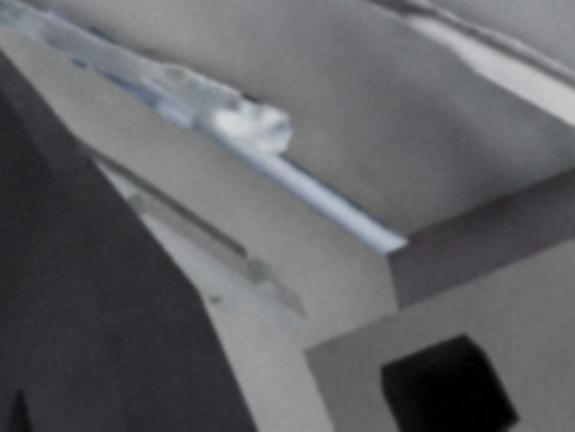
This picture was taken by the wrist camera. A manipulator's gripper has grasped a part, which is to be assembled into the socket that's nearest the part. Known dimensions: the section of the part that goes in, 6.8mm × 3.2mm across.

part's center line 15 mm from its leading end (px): (212, 264)
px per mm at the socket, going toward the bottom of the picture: 9.9
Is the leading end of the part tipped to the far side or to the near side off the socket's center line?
near side
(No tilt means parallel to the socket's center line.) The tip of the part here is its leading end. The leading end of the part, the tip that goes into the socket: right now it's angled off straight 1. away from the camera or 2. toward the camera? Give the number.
2
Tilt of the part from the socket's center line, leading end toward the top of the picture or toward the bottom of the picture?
down
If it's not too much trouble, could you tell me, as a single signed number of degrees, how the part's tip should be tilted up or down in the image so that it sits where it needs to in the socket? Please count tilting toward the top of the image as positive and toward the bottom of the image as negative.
+3.9°
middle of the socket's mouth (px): (444, 396)
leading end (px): (288, 314)
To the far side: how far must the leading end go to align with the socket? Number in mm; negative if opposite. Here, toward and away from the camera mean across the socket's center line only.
-5.4
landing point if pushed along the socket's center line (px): (396, 368)
